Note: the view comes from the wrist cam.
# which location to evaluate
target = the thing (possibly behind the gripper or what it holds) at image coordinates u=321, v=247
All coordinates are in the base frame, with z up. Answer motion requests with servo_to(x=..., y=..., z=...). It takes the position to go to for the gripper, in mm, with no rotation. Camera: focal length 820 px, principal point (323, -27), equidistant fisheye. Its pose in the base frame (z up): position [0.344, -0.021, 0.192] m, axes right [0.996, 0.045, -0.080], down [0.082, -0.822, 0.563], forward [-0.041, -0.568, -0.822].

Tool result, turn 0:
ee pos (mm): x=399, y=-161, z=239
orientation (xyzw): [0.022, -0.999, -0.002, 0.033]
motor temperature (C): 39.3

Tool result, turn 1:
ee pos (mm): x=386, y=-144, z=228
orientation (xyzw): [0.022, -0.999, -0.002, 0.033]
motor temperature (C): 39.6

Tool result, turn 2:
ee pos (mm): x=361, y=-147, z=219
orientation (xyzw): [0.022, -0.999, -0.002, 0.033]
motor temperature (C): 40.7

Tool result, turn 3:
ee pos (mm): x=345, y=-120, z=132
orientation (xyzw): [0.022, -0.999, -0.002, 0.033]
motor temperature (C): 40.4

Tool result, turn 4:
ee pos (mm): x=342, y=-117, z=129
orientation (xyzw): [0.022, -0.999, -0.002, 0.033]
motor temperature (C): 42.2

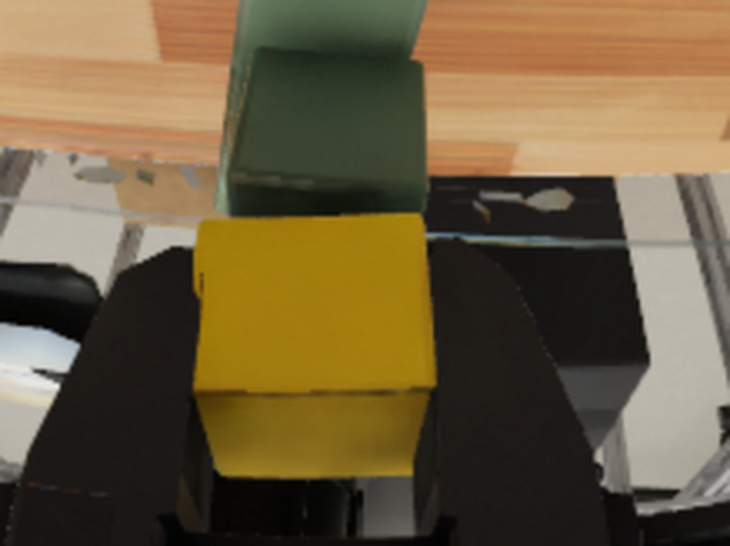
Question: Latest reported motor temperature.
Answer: 42.2 C
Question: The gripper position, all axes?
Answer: x=342, y=-117, z=129
